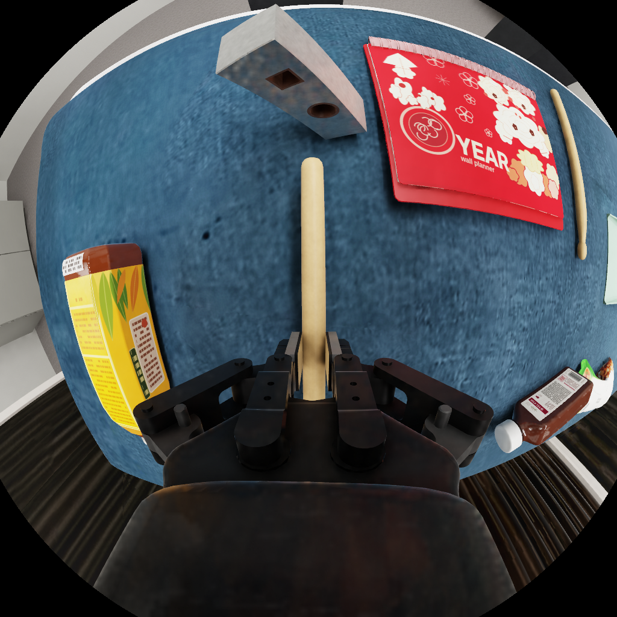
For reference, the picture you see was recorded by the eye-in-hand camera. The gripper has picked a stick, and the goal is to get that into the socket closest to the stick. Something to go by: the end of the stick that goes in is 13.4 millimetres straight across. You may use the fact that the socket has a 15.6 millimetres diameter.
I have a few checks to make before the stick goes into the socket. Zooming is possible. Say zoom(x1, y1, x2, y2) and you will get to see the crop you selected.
zoom(250, 60, 430, 240)
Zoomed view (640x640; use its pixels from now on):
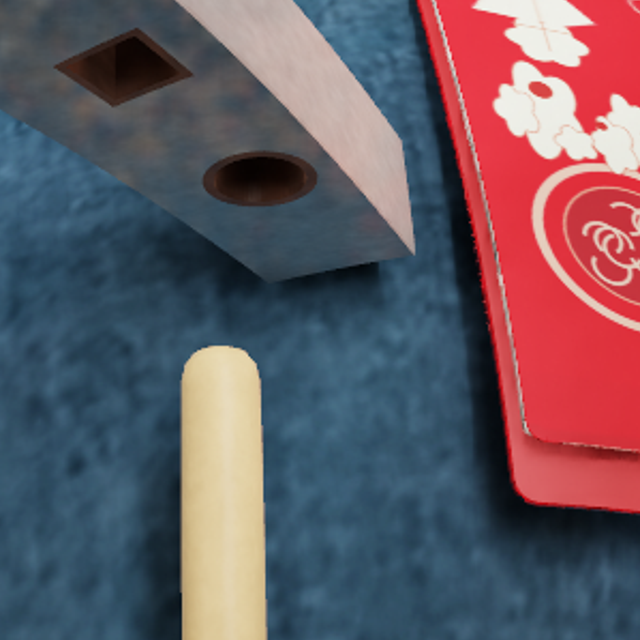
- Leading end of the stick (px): x=220, y=350
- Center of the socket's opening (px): x=260, y=180
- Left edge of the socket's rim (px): x=213, y=182
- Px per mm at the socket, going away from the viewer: 2.9
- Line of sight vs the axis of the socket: 57.8°
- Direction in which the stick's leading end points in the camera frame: [-0.01, -0.97, -0.24]
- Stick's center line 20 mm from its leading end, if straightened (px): x=225, y=458
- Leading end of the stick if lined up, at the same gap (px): x=269, y=330
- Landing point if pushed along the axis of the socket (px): x=212, y=204
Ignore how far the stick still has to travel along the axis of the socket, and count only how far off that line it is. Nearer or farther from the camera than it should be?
farther
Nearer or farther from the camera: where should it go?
nearer
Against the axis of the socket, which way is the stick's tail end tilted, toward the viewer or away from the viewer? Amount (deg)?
Toward, 0.5°
